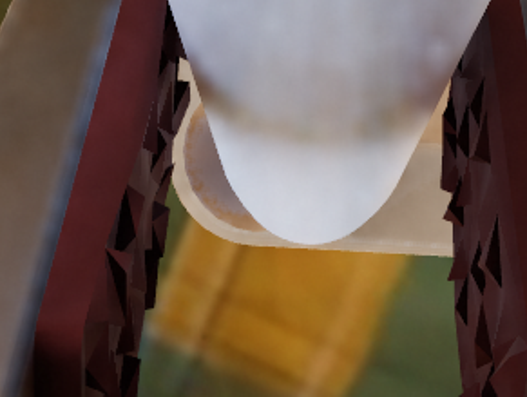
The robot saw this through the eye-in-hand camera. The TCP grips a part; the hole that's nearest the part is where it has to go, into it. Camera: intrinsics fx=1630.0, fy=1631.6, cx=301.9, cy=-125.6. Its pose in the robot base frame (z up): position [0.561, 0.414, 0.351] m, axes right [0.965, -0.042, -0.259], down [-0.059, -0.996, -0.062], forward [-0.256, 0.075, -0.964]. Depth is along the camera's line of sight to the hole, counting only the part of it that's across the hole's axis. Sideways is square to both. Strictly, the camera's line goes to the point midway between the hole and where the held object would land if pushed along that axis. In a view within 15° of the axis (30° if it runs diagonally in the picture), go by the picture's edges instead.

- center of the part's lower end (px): (311, 168)
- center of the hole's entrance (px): (256, 153)
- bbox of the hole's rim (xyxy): [184, 75, 331, 230]
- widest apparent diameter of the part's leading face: 152 px
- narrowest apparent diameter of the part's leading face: 150 px
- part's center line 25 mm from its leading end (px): (314, 127)
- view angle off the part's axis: 8 degrees
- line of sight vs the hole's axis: 18 degrees
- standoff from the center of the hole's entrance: 7 mm
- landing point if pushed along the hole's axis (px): (329, 160)
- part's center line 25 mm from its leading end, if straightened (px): (237, 200)
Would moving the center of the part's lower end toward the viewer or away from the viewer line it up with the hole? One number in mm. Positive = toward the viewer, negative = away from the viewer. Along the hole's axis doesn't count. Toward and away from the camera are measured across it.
-7
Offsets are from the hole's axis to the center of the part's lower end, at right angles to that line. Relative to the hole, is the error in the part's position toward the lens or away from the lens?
Toward the lens
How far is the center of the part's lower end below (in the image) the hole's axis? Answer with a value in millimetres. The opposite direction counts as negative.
3
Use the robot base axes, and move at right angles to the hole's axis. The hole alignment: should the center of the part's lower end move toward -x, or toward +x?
-x
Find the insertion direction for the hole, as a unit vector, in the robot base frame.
[0.00, 0.00, -1.00]
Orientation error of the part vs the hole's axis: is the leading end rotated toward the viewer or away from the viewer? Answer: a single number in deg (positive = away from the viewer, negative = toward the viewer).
20
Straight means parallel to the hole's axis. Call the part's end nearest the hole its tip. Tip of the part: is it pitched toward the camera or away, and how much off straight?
Away, 20°
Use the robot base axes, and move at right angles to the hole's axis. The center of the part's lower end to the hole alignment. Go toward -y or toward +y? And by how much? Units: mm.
1 mm +y
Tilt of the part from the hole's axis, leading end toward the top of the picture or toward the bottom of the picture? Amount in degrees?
8 degrees down
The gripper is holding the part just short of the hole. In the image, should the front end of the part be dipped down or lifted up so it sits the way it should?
up
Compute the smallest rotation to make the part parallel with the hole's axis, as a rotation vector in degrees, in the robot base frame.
[14, -16, 0]
